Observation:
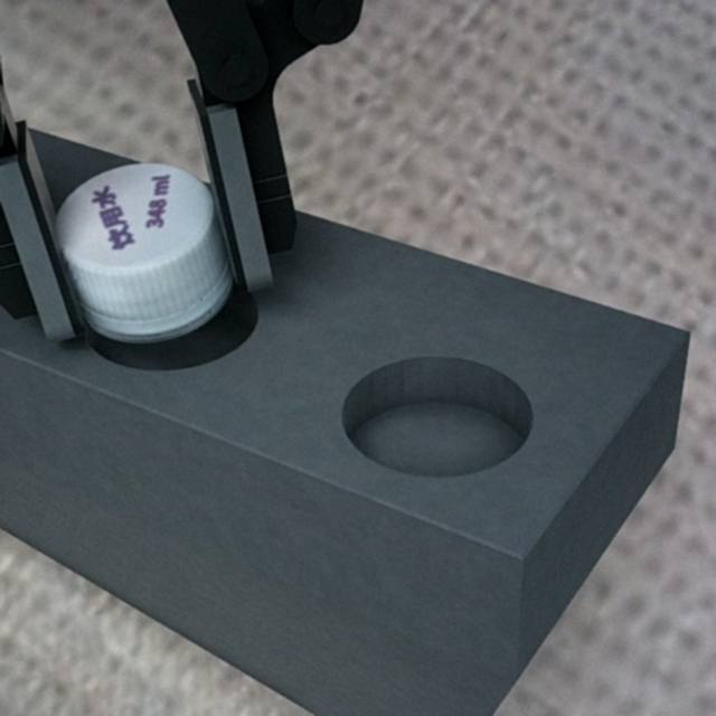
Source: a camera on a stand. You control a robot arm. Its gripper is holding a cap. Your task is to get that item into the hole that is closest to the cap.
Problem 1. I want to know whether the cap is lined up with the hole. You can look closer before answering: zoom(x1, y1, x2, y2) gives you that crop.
zoom(20, 130, 350, 460)
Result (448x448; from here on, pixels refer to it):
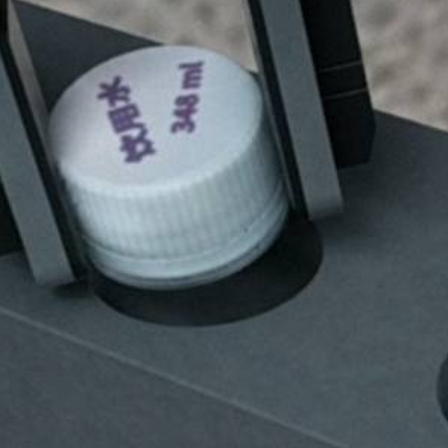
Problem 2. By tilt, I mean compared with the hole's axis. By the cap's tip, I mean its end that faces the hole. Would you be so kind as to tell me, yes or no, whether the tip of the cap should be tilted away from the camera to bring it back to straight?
No
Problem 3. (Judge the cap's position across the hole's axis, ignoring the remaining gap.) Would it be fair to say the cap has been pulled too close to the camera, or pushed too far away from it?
pushed
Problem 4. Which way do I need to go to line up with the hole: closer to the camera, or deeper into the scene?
Closer to the camera.
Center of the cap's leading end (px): [184, 210]
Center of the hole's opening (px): [204, 254]
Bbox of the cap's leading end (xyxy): [76, 135, 291, 290]
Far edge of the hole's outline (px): [196, 190]
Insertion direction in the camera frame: [0.02, 0.80, 0.60]
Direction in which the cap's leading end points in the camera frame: [0.10, 0.67, 0.74]
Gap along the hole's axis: 7.0 mm
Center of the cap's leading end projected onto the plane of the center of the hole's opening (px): [189, 250]
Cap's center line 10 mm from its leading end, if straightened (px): [176, 151]
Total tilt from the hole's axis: 12 degrees
